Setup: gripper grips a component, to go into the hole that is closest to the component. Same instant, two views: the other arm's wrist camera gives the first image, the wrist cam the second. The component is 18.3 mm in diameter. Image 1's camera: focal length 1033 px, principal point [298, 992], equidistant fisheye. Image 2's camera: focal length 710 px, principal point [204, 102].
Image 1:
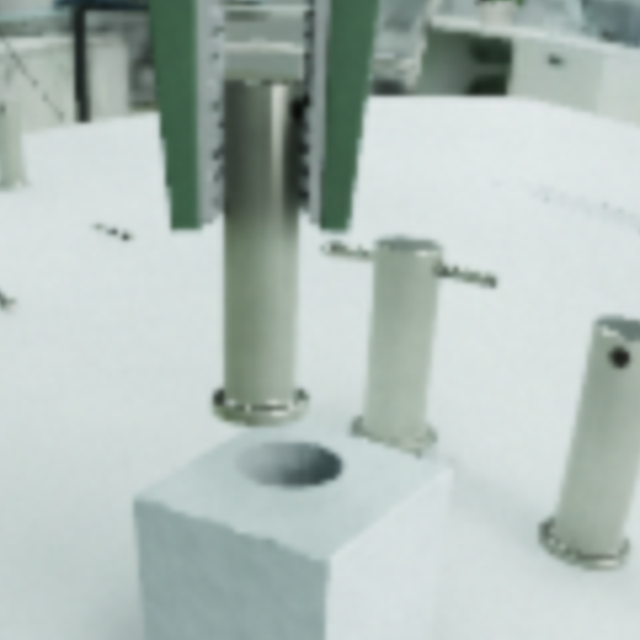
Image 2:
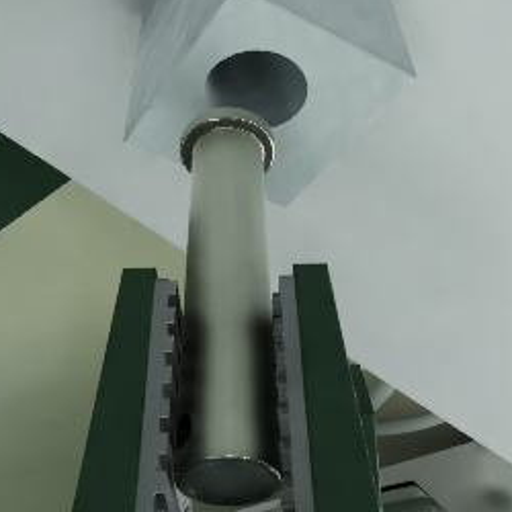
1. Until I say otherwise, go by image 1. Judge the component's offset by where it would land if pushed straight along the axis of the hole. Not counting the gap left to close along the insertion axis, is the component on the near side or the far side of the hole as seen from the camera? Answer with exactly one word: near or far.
near
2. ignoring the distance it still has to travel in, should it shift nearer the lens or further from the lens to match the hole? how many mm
further from the lens, 2.0 mm
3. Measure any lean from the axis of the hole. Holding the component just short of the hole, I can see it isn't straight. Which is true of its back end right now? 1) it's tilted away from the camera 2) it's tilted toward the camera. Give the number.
1
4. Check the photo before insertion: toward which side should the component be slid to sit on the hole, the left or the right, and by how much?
The right, 5.9 mm
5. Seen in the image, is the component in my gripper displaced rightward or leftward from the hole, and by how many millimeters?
Leftward, 5.9 mm
